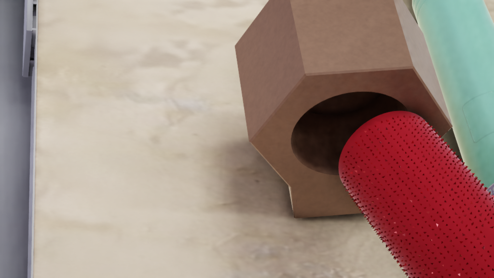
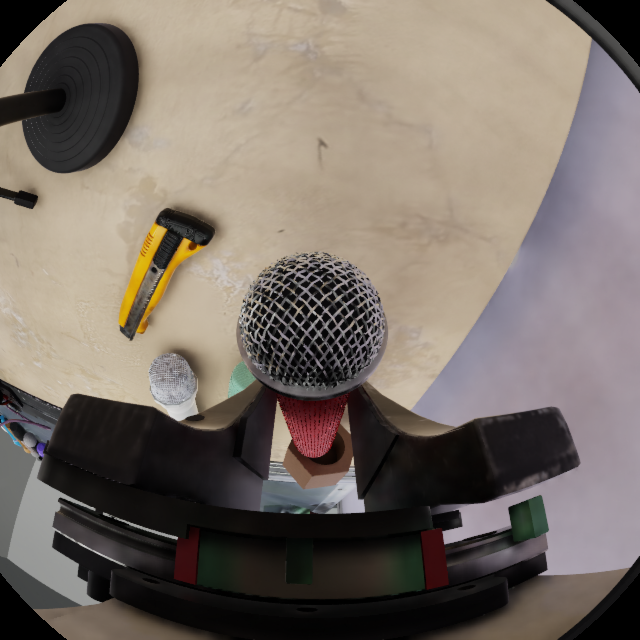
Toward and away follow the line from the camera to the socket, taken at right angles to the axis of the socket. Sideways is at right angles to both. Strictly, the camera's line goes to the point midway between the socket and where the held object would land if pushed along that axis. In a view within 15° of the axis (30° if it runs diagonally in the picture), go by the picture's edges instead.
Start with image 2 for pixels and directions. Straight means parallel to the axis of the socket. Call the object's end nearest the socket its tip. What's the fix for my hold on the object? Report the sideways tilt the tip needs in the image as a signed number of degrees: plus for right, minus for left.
-4°
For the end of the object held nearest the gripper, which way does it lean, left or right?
left
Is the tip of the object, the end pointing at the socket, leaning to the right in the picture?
Yes
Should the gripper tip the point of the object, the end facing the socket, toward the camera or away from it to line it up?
Toward the camera
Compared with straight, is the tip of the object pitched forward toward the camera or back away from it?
The tip is pitched back away from the camera.
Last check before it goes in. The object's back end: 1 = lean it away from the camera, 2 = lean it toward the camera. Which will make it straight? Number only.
1
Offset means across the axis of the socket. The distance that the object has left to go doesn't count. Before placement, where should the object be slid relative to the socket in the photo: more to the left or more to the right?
It should be slid more to the right.
